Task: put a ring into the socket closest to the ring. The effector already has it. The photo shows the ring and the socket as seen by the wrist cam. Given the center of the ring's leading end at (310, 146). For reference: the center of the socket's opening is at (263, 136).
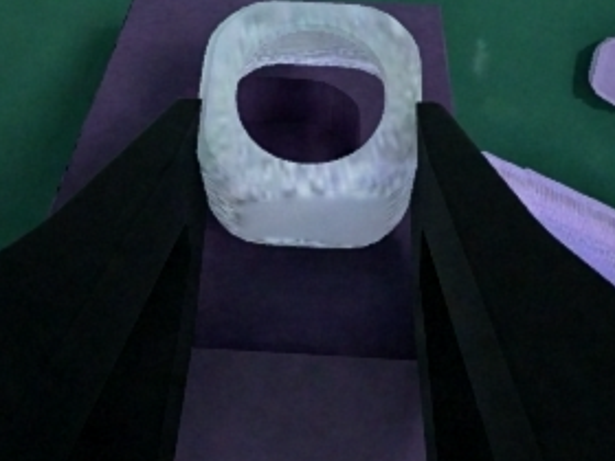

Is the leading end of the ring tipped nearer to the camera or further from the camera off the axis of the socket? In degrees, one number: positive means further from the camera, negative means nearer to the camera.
24
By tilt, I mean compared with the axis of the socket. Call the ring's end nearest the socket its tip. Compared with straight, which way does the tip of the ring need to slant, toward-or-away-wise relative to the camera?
Toward the camera
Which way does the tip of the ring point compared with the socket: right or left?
Right
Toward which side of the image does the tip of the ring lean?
Right
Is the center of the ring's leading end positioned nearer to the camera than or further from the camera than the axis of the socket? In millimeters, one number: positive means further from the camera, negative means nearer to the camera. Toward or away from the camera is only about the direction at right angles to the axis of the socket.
-15
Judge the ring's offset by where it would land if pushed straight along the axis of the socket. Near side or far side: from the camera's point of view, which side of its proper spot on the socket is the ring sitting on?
Near side
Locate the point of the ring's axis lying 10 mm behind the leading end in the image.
(310, 111)
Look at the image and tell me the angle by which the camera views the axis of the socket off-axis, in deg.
49
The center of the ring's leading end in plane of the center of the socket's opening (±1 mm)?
no
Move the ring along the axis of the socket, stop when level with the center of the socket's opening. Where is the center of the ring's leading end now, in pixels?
(307, 209)
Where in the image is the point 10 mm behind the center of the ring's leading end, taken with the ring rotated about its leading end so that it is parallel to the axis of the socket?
(312, 85)
